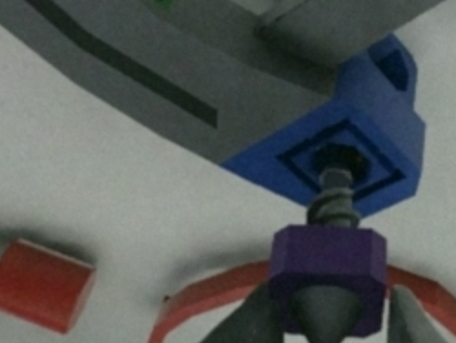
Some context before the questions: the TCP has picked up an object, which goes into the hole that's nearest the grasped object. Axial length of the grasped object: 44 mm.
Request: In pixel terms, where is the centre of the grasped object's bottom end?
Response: (336, 170)
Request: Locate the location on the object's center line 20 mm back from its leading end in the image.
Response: (331, 245)
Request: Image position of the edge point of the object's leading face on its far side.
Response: (334, 179)
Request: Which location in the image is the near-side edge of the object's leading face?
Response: (338, 160)
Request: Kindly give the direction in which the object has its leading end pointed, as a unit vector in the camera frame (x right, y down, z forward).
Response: [0.05, -0.74, 0.68]
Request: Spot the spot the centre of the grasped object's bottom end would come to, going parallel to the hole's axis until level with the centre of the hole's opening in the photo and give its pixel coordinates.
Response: (336, 168)
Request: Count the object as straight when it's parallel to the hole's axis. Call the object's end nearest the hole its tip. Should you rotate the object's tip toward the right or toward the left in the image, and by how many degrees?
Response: Toward the right, 5°
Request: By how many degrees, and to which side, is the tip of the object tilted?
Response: 5° to the left
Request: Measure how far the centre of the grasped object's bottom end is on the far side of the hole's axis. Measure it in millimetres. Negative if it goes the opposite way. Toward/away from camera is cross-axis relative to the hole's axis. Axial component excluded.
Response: 1
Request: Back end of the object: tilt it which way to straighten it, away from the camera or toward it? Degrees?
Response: Toward the camera, 2°
